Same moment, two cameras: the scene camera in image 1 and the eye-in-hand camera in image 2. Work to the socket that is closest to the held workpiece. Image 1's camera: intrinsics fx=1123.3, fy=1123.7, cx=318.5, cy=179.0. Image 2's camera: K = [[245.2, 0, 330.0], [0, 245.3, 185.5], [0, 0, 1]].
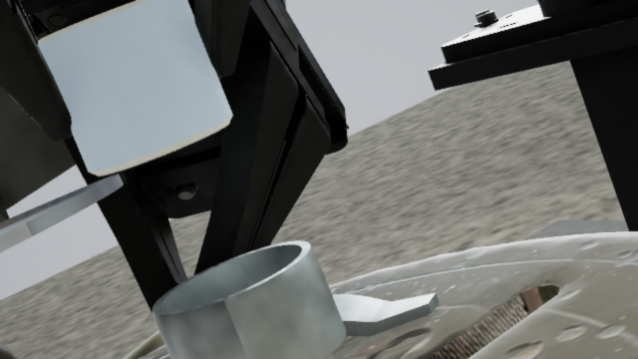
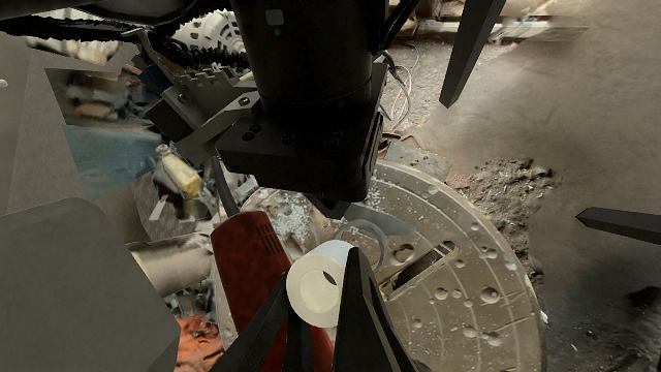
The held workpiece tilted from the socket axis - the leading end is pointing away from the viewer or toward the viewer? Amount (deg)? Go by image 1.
0.0°
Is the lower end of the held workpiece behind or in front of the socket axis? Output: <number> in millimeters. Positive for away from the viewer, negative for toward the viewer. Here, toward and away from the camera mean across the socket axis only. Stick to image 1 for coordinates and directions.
-1
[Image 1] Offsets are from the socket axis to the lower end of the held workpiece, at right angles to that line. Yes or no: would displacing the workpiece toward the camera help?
No
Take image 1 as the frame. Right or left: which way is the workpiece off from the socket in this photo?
It's off to the left.
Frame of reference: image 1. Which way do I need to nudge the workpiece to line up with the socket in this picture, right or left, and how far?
Right, 3 mm
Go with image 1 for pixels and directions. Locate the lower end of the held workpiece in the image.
[163, 149]
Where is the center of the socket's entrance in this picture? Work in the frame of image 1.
[231, 276]
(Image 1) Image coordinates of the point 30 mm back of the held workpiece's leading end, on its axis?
[112, 23]
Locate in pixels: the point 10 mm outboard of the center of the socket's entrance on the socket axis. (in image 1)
[215, 236]
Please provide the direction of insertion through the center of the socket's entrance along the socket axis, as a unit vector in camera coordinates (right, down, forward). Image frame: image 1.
[0.36, 0.92, 0.16]
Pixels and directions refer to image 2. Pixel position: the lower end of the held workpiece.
[338, 268]
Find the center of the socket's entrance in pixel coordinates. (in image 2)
[355, 251]
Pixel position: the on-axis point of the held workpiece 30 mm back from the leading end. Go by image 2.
[319, 289]
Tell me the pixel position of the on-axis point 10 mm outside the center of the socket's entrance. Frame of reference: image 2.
[352, 254]
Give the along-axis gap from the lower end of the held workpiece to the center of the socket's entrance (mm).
33 mm
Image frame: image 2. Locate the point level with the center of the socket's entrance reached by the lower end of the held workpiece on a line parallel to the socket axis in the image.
[352, 253]
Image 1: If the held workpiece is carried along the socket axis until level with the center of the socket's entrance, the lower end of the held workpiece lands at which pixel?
[219, 283]
